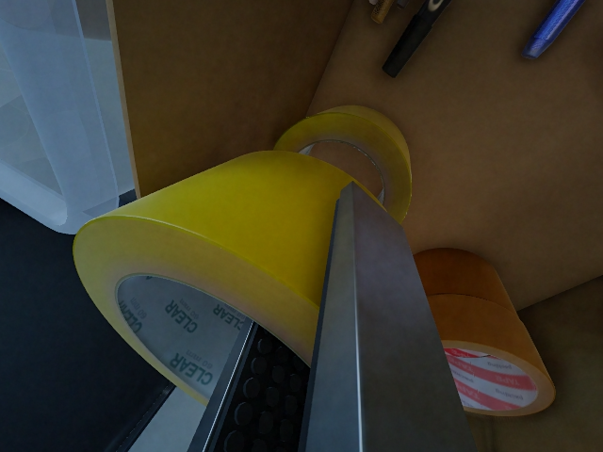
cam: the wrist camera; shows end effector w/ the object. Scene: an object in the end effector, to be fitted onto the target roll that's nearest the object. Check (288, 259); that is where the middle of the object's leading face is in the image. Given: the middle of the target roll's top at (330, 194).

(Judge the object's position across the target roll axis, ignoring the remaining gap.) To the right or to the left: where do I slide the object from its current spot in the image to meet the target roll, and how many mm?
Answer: To the right, 1.5 mm

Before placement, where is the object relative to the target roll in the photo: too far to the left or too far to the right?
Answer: It's too far to the left.

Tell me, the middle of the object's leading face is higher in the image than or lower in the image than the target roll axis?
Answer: lower

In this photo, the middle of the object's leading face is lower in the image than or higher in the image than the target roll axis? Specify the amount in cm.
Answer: lower, 0.52 cm
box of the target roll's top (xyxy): [265, 112, 412, 252]
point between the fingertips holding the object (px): (334, 242)
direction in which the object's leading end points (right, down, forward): [0.35, -0.50, 0.79]
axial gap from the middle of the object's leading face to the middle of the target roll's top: 8.05 cm
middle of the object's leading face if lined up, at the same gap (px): (291, 253)
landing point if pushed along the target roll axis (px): (327, 199)
